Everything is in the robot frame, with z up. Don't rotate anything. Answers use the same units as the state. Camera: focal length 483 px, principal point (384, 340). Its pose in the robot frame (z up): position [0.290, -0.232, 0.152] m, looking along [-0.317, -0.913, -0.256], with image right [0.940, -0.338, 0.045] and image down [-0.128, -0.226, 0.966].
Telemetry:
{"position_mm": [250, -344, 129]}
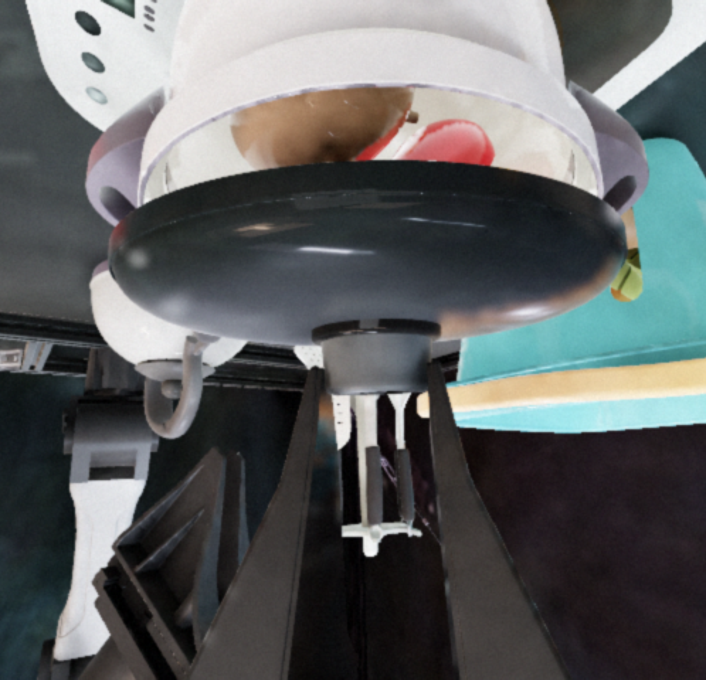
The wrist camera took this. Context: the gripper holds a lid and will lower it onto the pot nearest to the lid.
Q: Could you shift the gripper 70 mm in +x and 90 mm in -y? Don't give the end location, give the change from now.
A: [70, -90, 0]
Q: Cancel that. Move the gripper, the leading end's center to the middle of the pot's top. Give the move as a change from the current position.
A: [-1, -6, -10]
